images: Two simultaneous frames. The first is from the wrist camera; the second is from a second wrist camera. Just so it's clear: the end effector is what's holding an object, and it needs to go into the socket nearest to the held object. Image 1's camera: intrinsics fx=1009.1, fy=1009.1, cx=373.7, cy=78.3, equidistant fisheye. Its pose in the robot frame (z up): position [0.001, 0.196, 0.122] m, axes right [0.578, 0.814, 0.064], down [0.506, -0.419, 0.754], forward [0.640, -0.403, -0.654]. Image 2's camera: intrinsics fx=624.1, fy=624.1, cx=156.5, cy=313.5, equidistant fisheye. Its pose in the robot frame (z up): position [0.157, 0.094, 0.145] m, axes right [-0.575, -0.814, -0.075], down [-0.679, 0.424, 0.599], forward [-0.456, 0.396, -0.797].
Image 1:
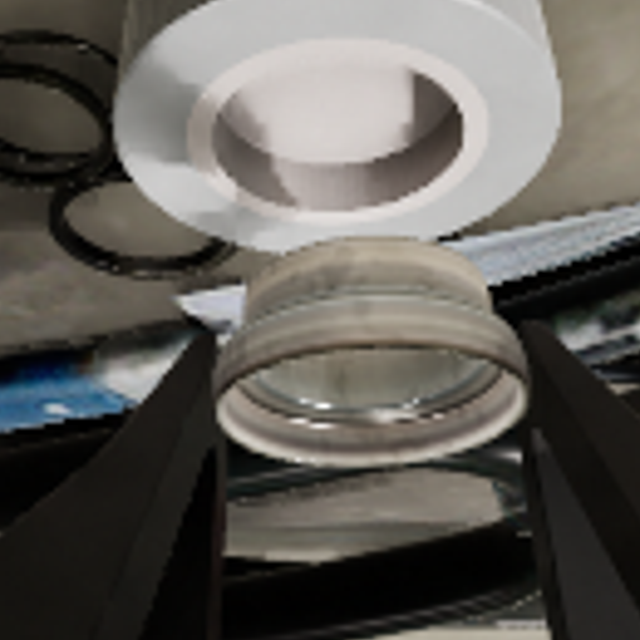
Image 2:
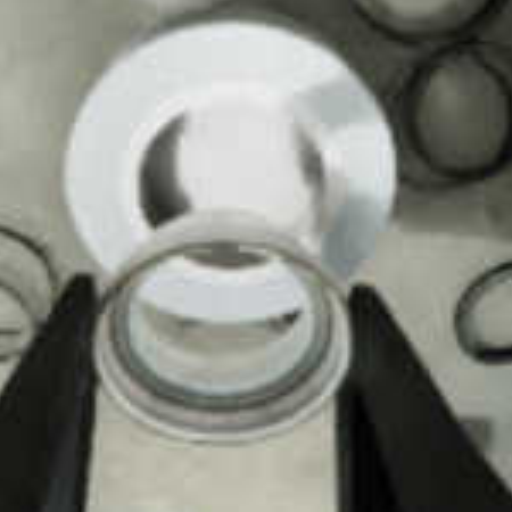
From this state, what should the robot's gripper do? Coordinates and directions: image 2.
Shift the object 3.0 mm to the right and 4.8 mm toward the viewer. Then slide it straight in.
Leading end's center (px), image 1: (365, 298)
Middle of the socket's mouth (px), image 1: (338, 142)
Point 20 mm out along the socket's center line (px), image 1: (344, 248)
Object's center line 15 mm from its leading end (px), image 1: (371, 397)
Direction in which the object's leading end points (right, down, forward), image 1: [-0.05, -0.75, 0.66]
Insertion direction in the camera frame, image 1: [-0.06, -0.75, 0.65]
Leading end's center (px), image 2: (220, 292)
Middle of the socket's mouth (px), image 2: (231, 189)
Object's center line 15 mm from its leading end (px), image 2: (221, 347)
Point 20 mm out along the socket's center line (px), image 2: (234, 235)
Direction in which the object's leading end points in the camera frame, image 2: [0.06, -0.61, 0.79]
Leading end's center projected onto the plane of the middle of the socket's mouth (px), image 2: (218, 210)
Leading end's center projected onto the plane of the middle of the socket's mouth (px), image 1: (353, 121)
